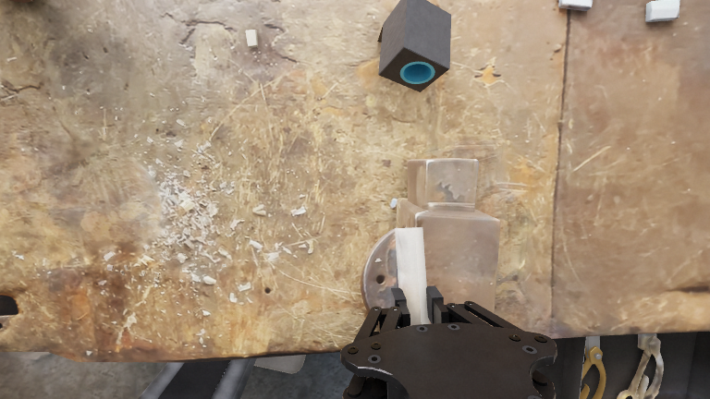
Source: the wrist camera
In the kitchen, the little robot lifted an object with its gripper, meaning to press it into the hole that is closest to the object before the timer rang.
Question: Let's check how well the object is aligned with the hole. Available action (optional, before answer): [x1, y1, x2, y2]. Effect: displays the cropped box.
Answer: [230, 0, 600, 370]
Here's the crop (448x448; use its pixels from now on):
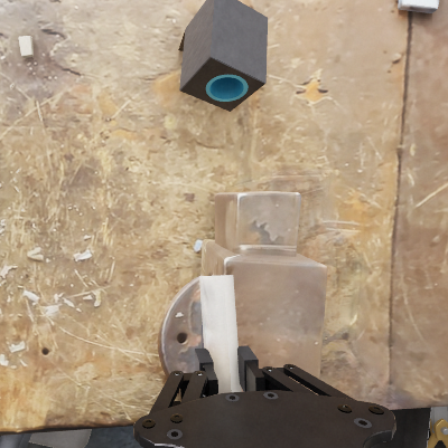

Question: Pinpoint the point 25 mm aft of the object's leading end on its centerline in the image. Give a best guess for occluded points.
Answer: [219, 320]

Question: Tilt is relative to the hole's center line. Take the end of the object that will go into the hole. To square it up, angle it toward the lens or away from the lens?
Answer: Away from the lens

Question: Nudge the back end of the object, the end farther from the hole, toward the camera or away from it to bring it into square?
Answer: Toward the camera

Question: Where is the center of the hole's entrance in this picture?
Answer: [226, 88]

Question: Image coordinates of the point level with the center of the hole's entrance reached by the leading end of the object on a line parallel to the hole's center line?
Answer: [226, 88]

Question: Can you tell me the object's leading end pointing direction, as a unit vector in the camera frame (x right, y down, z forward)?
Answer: [-0.05, -1.00, 0.06]

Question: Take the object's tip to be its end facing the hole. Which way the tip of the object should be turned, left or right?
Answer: It should be turned to the right.

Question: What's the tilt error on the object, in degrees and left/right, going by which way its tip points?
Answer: 7° left

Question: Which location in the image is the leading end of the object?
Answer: [216, 274]

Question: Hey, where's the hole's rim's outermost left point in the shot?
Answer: [209, 89]

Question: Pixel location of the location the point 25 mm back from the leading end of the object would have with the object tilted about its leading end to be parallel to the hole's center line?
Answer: [213, 321]

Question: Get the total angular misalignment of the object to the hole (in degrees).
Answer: 14
